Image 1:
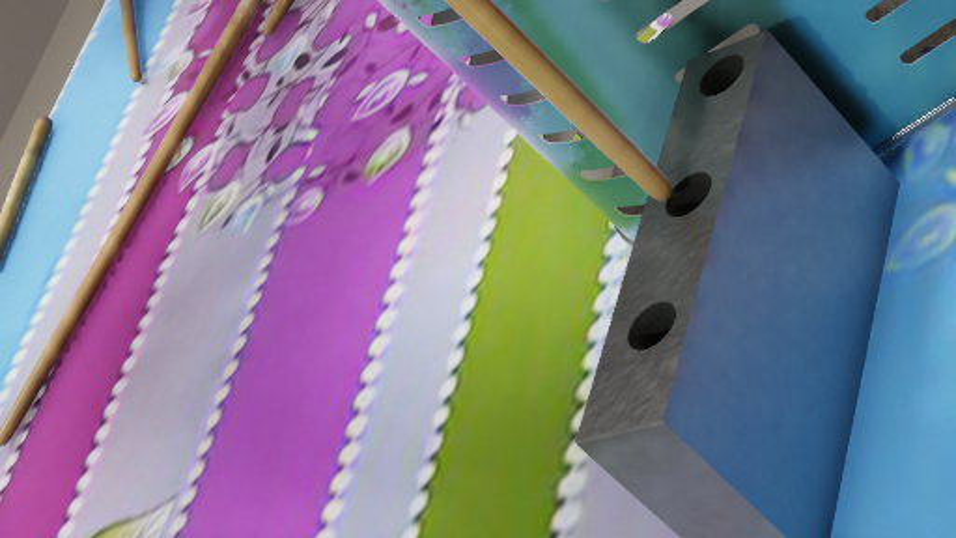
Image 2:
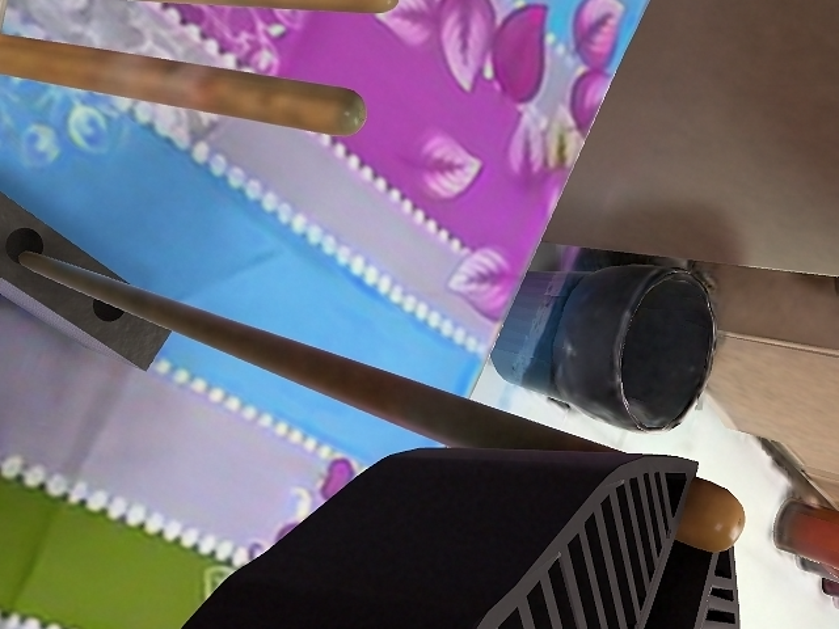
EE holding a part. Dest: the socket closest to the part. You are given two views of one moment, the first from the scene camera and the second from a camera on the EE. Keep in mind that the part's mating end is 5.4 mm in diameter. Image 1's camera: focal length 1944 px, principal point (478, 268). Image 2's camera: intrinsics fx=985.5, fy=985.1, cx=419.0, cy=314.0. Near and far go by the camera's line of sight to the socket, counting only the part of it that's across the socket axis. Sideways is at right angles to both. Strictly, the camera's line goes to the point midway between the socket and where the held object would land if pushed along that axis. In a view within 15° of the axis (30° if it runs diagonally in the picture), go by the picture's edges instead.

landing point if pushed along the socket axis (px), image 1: (674, 202)
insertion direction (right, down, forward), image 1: [0.64, 0.59, 0.49]
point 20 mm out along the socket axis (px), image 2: (51, 252)
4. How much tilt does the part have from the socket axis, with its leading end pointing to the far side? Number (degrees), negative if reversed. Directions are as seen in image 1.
-3
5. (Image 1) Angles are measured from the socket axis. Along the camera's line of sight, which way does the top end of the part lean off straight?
Away from the camera
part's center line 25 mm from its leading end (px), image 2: (53, 268)
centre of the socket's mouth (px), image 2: (24, 246)
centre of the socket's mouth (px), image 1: (688, 194)
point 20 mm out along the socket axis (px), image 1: (623, 126)
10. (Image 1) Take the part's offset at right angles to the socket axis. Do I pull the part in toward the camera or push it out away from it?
Pull it in toward the camera, 1.3 mm.
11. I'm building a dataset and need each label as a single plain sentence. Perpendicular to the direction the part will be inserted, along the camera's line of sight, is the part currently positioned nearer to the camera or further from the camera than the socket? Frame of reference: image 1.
It is positioned further from the camera.
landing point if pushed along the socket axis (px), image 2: (21, 257)
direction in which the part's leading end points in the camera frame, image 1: [0.66, 0.60, 0.44]
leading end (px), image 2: (24, 257)
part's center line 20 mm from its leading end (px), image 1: (599, 127)
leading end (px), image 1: (667, 195)
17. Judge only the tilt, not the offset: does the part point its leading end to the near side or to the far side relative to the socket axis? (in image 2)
far side
